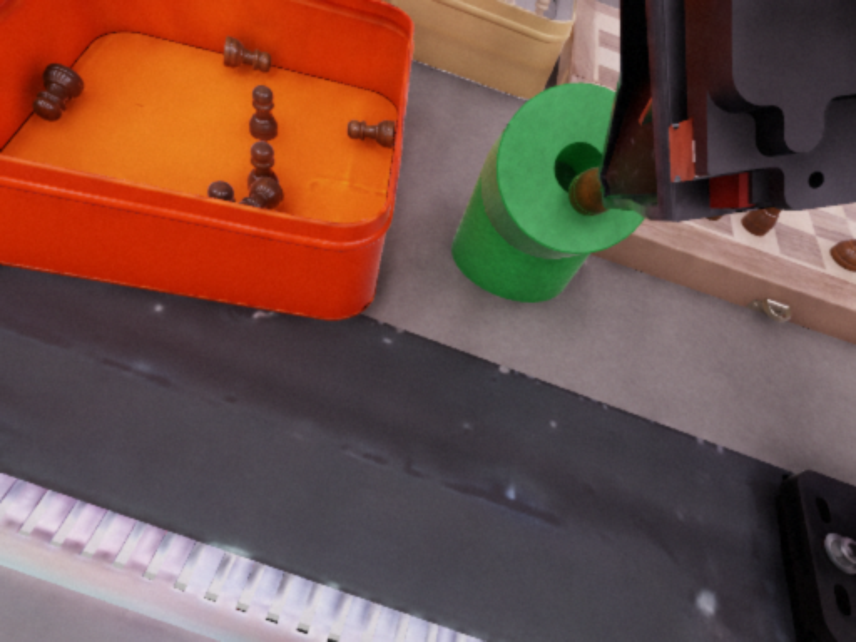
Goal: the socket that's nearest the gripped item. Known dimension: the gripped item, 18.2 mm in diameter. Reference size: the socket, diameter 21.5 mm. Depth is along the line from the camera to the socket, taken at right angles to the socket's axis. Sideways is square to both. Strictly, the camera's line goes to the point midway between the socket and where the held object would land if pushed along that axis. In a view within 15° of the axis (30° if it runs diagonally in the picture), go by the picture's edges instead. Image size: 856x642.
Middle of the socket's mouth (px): (579, 168)
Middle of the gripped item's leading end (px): (589, 194)
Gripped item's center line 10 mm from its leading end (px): (599, 189)
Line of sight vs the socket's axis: 24°
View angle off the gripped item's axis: 24°
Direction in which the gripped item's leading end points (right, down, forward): [-0.07, -0.06, 1.00]
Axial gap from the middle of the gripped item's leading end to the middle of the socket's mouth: 0.0018 m
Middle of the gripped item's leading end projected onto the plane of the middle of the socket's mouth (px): (588, 195)
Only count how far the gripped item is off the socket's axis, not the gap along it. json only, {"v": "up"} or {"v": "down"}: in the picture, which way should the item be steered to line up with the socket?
{"v": "up"}
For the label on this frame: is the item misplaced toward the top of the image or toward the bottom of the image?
Bottom
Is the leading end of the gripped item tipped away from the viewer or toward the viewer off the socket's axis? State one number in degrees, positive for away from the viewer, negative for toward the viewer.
0
